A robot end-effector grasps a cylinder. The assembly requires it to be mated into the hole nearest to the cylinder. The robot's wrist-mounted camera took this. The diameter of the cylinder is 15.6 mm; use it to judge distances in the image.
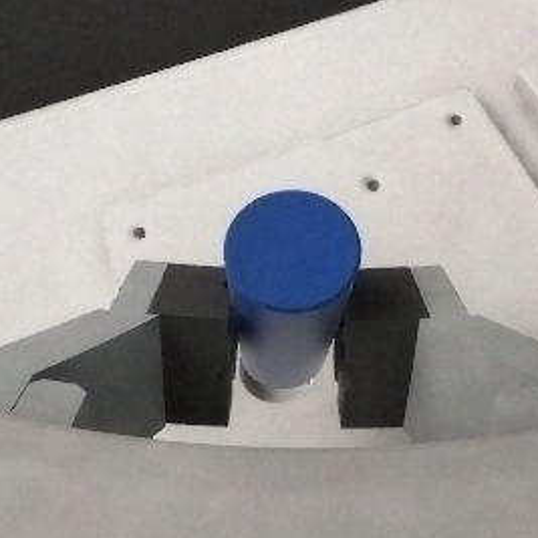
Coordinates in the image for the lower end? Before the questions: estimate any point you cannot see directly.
(283, 349)
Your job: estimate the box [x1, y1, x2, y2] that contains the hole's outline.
[240, 333, 314, 402]
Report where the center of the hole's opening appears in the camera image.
(277, 367)
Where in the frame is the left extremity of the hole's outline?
(239, 368)
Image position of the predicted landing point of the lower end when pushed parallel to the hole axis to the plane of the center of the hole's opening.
(293, 377)
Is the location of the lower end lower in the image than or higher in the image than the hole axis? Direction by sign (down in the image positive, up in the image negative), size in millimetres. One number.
2.5
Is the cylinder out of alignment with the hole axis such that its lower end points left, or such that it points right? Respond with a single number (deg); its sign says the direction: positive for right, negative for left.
-6
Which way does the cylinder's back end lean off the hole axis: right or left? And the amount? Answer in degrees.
6° right
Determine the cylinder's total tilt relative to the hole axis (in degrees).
6
